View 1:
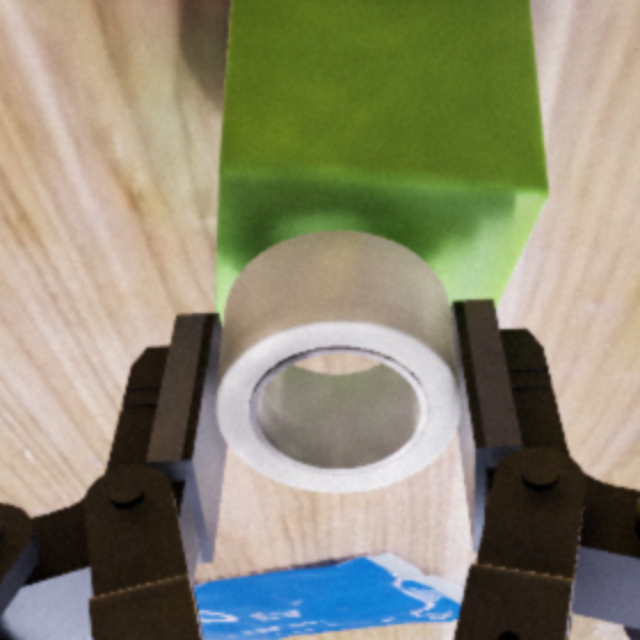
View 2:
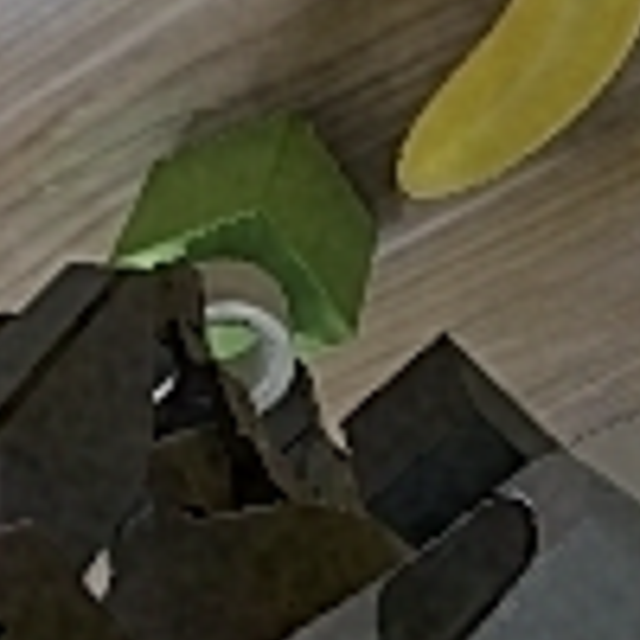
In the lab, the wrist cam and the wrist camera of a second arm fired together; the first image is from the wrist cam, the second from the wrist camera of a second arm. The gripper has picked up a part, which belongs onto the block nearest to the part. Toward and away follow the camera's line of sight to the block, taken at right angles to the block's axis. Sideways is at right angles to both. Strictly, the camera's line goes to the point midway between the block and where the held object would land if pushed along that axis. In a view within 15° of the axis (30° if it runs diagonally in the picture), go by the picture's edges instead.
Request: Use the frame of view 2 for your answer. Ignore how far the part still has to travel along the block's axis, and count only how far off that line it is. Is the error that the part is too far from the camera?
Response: No

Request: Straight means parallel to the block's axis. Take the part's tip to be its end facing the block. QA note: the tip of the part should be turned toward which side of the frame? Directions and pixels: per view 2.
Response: Right

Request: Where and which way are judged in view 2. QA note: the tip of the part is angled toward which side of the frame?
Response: Left

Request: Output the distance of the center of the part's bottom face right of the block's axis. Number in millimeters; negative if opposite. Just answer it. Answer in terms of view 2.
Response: -2

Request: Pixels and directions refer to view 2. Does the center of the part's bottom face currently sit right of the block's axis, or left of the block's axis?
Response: left

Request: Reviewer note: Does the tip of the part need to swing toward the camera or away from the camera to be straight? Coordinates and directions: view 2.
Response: The tip needs to swing 15.1° toward the camera.

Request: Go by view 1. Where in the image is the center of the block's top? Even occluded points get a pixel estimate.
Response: x=366, y=270

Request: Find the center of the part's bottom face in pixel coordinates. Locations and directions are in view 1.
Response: x=337, y=319

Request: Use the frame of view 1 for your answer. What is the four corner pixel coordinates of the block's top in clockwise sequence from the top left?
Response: x=218, y=171, x=553, y=195, x=481, y=348, x=213, y=332

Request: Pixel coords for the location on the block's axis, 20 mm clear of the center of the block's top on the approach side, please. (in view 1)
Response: x=366, y=368

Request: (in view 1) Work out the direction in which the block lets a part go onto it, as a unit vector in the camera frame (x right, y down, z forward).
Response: [0.01, -0.87, 0.49]

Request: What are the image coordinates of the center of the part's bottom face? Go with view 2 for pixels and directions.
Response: x=217, y=319

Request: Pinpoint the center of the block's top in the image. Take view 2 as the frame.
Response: x=231, y=305

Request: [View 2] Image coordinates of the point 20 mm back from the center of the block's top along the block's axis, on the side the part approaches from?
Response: x=214, y=355

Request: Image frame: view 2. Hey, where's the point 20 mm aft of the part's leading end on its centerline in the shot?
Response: x=220, y=359

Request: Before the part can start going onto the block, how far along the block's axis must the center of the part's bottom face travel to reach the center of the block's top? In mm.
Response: 12 mm

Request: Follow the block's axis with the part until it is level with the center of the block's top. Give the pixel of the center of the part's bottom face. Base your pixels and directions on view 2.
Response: x=227, y=290

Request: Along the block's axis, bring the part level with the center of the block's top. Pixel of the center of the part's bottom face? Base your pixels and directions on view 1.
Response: x=338, y=263
